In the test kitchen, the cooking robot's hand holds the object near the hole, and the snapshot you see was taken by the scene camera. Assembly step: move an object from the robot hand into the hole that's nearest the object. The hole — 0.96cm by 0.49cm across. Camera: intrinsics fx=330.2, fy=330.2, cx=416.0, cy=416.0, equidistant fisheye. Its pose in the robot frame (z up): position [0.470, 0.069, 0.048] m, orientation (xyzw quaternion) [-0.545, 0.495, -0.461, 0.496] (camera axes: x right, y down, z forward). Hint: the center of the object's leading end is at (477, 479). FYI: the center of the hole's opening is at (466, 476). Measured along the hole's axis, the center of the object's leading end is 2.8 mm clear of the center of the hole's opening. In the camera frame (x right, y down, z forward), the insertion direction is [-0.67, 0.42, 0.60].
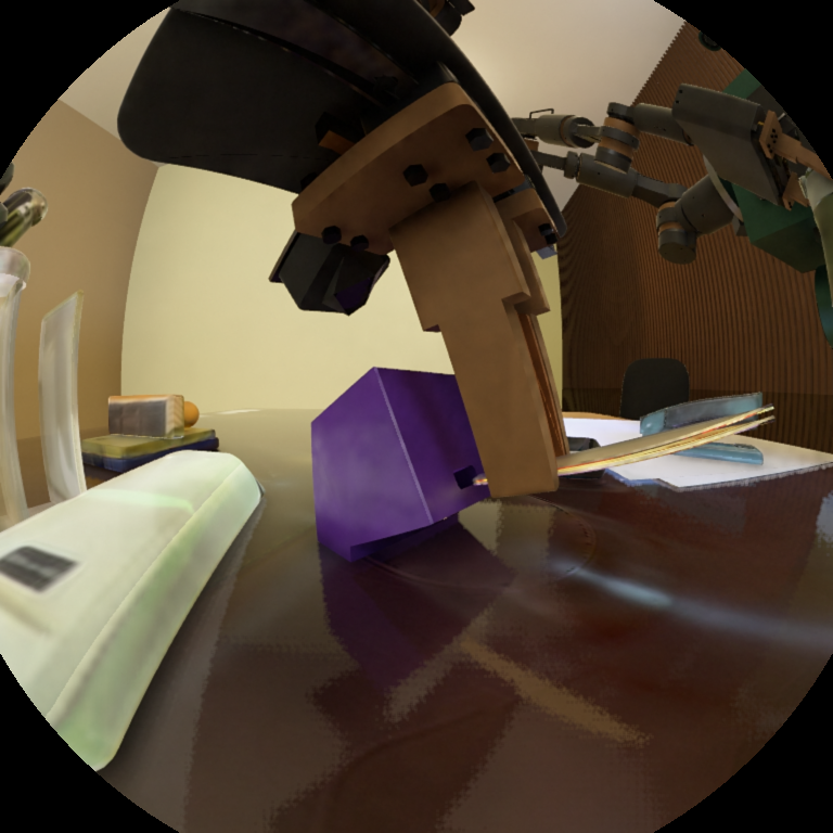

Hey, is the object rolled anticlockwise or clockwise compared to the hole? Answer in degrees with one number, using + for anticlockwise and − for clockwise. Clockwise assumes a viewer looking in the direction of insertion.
+9
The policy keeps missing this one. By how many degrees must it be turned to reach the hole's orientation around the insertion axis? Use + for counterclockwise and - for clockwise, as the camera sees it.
-9°
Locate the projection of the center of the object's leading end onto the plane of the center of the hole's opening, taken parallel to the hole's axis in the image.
(468, 483)
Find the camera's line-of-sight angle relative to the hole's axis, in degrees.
56
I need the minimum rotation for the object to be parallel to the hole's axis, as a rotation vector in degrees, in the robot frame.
[-10, 6, -1]
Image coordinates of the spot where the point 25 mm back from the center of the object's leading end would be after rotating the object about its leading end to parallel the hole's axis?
(569, 439)
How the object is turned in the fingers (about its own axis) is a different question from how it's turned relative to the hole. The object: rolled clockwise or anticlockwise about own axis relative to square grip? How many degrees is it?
0°
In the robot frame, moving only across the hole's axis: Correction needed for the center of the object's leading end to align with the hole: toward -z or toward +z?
+z
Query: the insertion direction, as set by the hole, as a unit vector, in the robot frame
[0.51, 0.72, -0.48]
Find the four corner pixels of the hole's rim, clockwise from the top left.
(452, 470), (473, 464), (479, 482), (459, 490)
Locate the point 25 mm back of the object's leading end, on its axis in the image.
(577, 462)
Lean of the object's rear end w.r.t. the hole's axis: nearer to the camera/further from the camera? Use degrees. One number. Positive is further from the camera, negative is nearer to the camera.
+1
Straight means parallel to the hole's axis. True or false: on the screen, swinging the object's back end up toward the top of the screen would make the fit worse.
False
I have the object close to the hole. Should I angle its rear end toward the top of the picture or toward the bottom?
Top
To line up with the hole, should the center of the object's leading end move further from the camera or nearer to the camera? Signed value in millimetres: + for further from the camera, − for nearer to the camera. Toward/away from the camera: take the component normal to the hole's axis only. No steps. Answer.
+0.3
